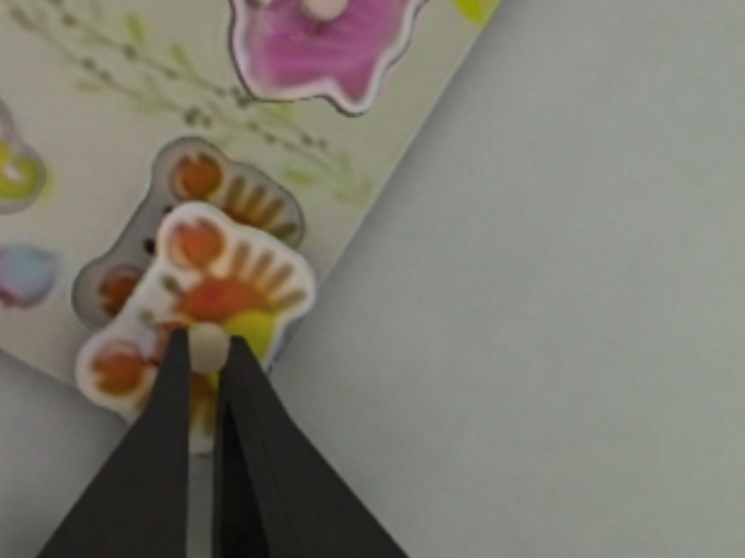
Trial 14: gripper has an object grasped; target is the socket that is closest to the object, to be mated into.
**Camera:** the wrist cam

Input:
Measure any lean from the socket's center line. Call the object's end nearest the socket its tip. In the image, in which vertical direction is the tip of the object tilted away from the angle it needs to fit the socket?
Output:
Up
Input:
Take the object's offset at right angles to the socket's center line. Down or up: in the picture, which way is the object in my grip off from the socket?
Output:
down
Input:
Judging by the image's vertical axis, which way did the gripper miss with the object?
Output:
Down
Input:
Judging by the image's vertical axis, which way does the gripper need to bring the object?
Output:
Up
